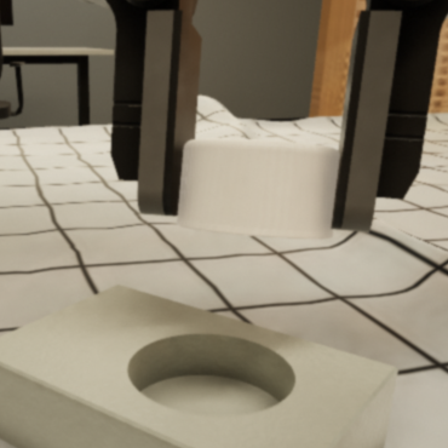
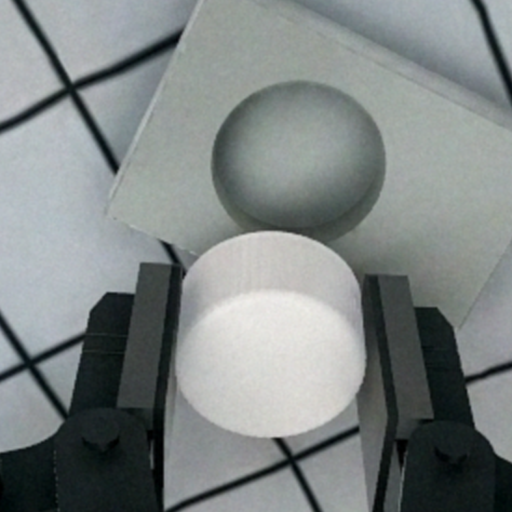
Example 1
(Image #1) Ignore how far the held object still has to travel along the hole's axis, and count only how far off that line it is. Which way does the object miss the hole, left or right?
right

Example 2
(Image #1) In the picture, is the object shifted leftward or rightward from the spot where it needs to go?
It's shifted rightward.

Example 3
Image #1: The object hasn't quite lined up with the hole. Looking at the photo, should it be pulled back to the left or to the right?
It should be pulled back to the left.

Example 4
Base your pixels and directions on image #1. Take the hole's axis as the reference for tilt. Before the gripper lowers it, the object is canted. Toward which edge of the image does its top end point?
Right

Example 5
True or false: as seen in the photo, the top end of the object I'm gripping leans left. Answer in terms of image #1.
False

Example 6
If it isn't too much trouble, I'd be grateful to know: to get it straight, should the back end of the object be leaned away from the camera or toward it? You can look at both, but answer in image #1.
Toward

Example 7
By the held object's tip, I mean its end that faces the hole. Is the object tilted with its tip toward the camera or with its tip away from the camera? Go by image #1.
It's tilted 12° with its tip toward the camera.

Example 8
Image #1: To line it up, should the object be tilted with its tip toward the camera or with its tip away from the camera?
Tilt it 12° with its tip away from the camera.

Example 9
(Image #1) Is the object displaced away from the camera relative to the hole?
Yes
